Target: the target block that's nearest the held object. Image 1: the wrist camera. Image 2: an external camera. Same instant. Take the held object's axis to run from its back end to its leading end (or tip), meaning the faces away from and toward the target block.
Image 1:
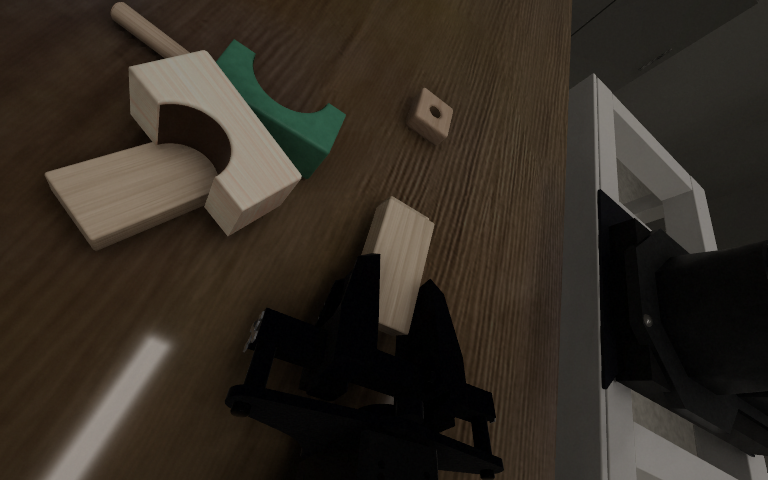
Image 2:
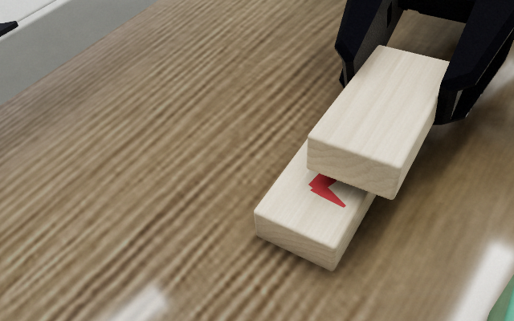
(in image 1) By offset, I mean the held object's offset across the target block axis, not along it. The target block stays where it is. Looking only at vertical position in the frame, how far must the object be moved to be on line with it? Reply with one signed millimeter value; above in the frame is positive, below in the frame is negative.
+4.9 mm
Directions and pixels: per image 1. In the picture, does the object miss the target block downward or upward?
It misses downward in the picture.
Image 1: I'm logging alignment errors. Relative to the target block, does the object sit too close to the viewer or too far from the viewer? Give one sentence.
It sits too close to the viewer.
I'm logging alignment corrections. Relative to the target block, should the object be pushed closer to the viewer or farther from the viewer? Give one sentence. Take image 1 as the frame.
It should be pushed farther from the viewer.
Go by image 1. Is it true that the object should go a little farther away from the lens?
Yes
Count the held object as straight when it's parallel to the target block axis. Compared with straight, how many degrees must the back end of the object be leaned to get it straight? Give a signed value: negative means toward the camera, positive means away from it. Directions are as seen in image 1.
+3°
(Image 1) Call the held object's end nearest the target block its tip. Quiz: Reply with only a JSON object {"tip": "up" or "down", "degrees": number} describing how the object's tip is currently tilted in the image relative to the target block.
{"tip": "up", "degrees": 3}
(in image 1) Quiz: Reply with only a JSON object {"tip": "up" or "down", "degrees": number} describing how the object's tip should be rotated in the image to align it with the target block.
{"tip": "down", "degrees": 3}
